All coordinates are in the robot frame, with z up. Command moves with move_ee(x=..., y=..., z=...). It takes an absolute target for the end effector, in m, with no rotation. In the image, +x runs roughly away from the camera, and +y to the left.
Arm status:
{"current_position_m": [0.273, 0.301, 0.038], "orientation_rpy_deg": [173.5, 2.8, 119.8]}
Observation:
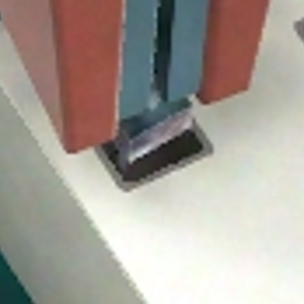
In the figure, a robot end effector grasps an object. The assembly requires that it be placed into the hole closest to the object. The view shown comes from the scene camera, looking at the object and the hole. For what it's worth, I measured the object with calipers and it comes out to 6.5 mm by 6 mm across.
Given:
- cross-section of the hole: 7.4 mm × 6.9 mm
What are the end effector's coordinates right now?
[0.273, 0.301, 0.038]
